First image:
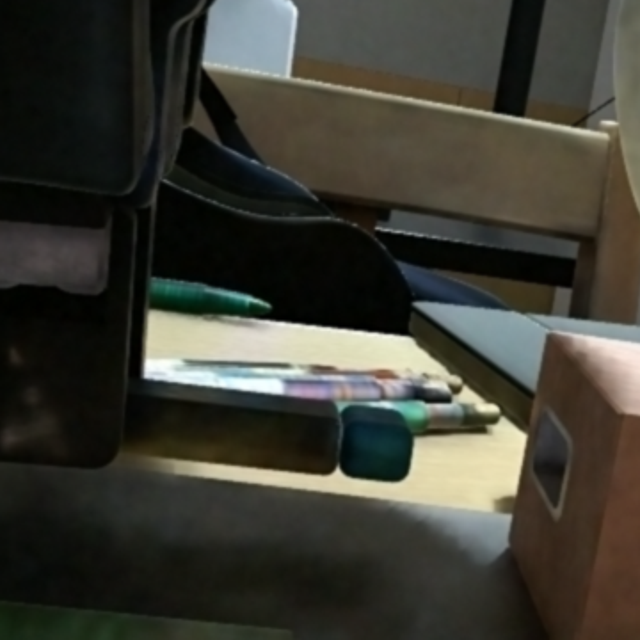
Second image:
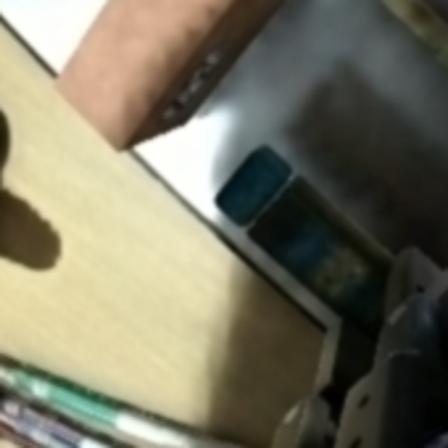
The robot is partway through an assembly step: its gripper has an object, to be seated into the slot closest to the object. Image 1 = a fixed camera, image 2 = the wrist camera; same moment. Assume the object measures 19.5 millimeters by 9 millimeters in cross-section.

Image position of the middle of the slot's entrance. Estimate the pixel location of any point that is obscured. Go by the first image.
(549, 457)
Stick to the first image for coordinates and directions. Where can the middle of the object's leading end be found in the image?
(407, 446)
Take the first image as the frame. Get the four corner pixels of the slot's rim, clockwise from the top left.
(543, 407), (569, 445), (556, 513), (531, 468)
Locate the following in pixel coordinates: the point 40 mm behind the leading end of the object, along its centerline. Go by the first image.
(149, 416)
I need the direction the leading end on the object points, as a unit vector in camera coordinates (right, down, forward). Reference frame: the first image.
[0.97, 0.14, 0.18]
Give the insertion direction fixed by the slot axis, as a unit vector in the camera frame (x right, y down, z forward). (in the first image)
[0.97, 0.15, 0.19]
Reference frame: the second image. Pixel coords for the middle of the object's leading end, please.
(236, 171)
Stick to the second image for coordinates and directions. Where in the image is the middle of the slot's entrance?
(194, 82)
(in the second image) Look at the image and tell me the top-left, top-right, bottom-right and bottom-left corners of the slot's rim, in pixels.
(213, 49), (229, 47), (179, 112), (160, 119)
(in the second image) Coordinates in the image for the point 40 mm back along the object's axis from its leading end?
(358, 281)
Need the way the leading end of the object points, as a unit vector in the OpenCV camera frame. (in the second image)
[-0.74, -0.67, -0.03]
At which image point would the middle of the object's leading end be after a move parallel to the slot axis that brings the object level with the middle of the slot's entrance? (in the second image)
(175, 115)
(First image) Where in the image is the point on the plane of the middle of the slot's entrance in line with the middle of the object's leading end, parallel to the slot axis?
(531, 462)
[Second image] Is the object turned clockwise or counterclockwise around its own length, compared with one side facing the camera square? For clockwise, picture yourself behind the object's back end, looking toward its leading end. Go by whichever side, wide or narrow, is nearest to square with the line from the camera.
Counterclockwise
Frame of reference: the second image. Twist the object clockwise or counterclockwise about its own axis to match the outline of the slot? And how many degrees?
Clockwise, 6 deg
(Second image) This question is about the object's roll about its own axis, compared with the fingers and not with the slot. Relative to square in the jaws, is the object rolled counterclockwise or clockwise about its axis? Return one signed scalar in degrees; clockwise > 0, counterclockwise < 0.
-10
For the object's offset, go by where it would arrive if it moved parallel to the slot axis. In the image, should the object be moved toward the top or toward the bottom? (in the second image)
Top
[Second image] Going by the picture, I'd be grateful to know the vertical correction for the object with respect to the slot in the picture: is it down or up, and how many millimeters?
Up, 9 mm
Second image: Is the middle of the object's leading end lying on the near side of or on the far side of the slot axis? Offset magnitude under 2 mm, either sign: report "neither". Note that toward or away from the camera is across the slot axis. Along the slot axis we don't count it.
Far side
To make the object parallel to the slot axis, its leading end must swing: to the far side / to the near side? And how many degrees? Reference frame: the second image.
Far side, 1 deg
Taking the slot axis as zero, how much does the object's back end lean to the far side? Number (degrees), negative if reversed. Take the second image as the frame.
1
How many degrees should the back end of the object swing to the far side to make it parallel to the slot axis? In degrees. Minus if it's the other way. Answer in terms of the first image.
-1
